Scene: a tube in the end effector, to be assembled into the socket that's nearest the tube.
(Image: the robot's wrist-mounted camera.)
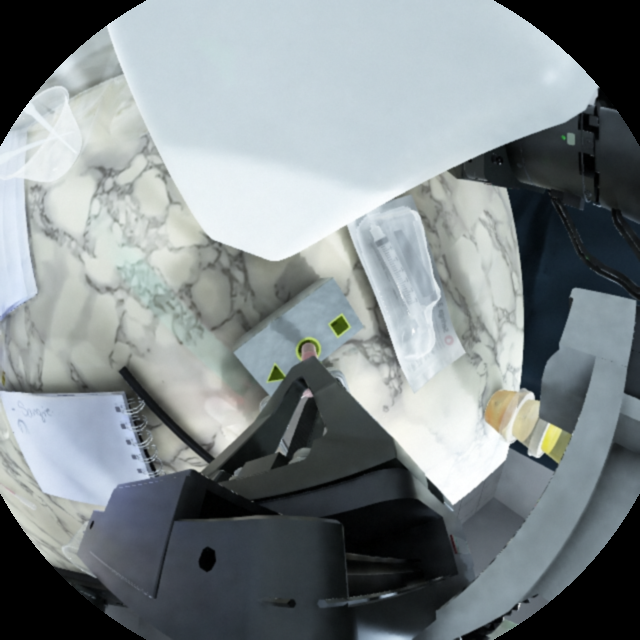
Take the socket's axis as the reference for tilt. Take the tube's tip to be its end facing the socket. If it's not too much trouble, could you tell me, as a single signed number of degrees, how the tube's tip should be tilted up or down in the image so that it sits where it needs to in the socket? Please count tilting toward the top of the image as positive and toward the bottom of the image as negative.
-18°

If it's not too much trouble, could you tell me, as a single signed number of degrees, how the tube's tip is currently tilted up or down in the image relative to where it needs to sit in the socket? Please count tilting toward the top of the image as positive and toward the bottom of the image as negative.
+18°

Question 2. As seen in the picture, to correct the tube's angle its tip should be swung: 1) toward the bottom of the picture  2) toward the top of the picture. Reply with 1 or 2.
1

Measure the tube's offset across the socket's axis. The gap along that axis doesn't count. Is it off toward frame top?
Yes

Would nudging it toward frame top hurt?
Yes

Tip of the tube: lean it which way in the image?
Left

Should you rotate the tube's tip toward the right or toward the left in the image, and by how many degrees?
Toward the left, 12°

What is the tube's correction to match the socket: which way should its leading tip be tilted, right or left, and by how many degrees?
Left, 12 degrees
